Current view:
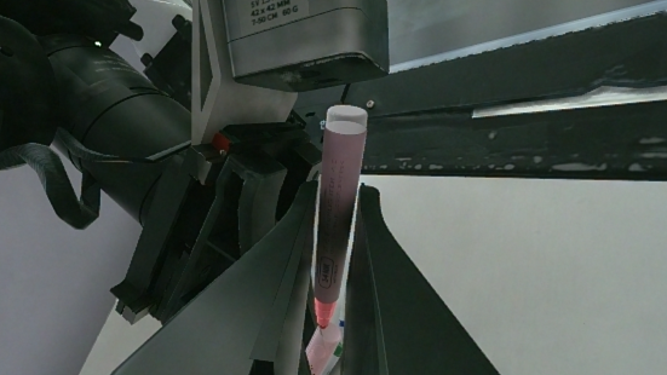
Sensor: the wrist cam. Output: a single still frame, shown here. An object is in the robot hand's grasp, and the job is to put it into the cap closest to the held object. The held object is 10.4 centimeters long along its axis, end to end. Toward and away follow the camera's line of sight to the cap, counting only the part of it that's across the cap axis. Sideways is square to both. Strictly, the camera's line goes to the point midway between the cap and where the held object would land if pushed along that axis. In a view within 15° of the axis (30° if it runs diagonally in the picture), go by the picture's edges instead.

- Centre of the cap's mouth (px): (329,331)
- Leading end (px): (322,328)
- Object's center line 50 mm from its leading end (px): (330,254)
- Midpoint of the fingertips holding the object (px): (335,222)
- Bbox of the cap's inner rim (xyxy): [319, 322, 340, 341]
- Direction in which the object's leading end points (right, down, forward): [-0.06, 0.81, 0.58]
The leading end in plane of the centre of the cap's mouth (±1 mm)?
Yes
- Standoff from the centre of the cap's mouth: 0.8 mm
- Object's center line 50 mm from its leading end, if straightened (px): (363,248)
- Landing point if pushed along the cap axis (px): (321,329)
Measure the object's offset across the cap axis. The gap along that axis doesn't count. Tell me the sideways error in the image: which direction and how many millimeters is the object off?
Left, 4.0 mm
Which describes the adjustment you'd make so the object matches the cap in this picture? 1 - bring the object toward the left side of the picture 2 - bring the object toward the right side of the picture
2
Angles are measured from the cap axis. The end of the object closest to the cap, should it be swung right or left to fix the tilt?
It should be swung left.
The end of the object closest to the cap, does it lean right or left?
It leans right.
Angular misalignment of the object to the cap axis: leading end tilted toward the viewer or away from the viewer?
Away
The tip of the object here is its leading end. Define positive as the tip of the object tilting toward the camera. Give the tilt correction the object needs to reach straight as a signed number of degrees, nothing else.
14
